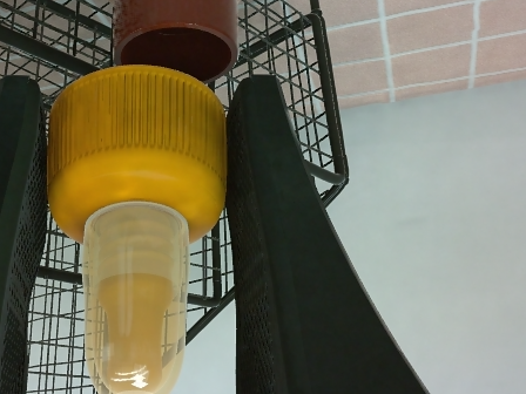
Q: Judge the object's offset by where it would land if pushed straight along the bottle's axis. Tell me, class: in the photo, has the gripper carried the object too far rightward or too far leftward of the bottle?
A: It has carried it too far leftward.
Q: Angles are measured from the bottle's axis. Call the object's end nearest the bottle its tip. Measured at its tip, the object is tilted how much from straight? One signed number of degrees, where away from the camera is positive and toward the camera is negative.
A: +12.4°
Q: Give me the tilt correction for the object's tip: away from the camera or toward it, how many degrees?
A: Toward the camera, 12.4°
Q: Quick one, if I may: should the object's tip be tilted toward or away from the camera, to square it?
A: Toward
